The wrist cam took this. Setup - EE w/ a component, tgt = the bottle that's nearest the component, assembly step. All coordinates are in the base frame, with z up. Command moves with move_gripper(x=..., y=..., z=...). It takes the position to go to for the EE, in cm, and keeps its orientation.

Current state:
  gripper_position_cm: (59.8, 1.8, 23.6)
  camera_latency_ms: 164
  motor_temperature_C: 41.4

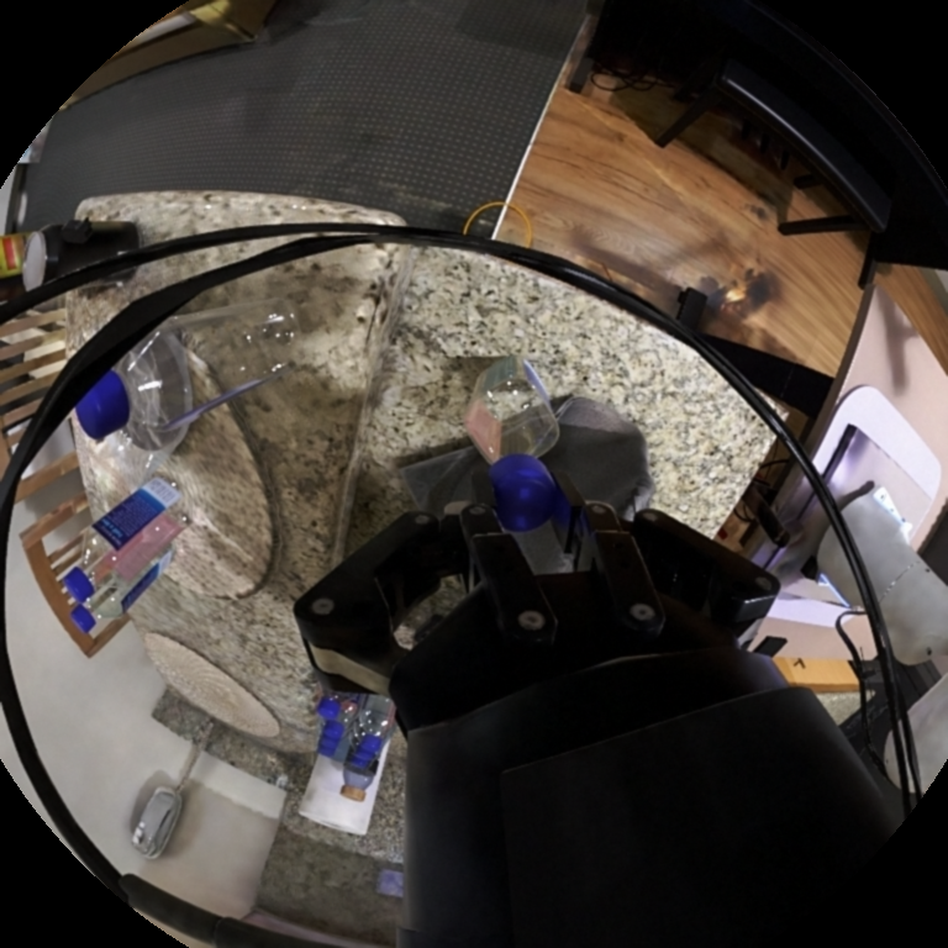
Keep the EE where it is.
move_gripper(x=59.8, y=1.8, z=23.6)
